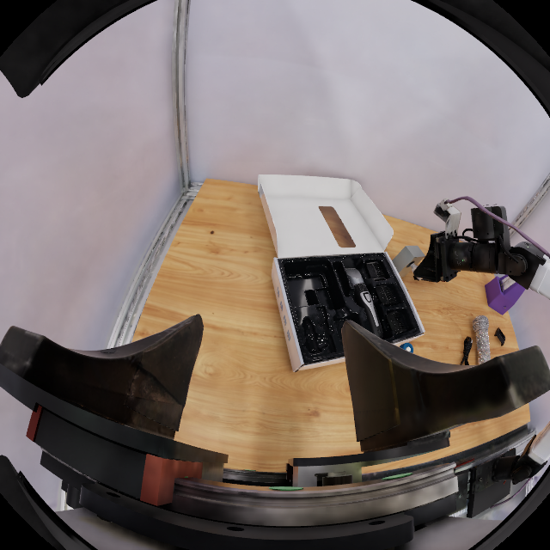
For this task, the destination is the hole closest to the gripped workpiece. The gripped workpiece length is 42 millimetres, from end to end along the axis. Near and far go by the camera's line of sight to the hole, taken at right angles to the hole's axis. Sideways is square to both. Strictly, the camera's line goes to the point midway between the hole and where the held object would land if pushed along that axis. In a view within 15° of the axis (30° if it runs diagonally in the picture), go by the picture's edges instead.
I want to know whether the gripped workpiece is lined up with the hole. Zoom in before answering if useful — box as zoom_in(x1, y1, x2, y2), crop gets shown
zoom_in(340, 210, 440, 310)
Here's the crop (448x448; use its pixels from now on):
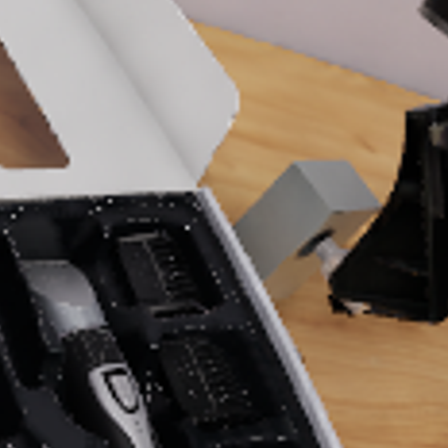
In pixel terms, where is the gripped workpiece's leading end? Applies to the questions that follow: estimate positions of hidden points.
[321, 244]
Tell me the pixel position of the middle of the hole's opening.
[315, 243]
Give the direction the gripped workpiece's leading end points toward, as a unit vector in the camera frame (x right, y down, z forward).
[-0.41, -0.76, 0.50]
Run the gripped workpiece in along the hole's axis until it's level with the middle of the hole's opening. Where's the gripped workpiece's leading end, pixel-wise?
[319, 240]
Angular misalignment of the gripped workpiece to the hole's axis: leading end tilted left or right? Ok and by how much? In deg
left, 3.1°
